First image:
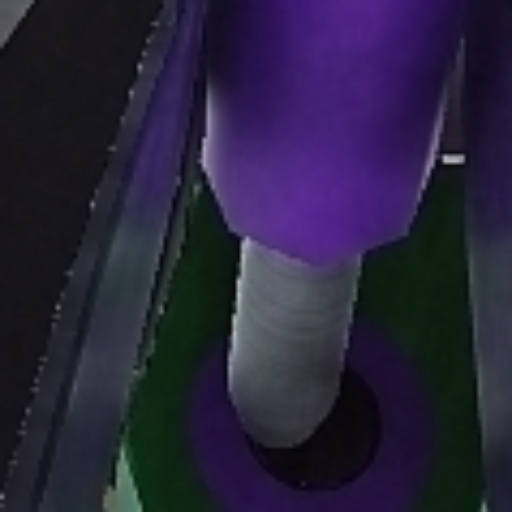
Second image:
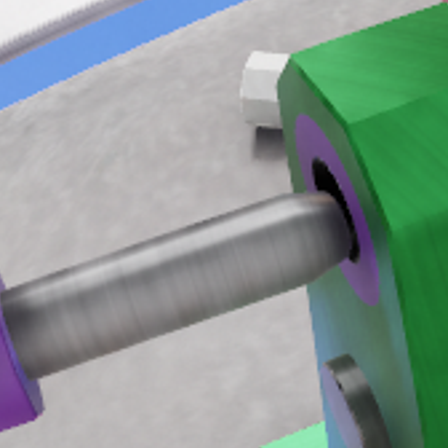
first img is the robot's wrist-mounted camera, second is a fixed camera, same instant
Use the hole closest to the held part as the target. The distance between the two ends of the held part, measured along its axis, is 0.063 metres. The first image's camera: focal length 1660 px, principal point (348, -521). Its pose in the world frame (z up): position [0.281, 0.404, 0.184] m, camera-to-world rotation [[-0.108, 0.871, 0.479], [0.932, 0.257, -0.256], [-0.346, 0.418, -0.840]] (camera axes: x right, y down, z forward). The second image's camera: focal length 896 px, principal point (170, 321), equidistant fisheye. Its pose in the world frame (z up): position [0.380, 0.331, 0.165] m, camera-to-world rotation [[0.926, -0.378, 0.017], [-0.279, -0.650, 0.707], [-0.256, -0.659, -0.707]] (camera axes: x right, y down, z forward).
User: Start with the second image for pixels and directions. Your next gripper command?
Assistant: Swing the held part's rear end 4 degrees down in the image and 2 degrees away from the camera, pivoting on its leading end. Shift the held part 1.2 mm up in the image and 2.3 mm away from the camera. Then guide it straight in.
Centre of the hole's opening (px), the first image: (312, 421)
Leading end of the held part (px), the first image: (279, 408)
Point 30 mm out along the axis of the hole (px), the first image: (360, 137)
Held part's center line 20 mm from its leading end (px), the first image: (303, 244)
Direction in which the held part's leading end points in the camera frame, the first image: [-0.10, 0.84, 0.53]
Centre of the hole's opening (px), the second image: (336, 210)
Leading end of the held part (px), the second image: (338, 224)
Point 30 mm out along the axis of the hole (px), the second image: (21, 341)
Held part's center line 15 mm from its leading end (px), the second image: (173, 281)
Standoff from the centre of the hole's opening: 0.8 mm
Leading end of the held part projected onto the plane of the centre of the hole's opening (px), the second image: (347, 220)
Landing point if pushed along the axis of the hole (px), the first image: (278, 415)
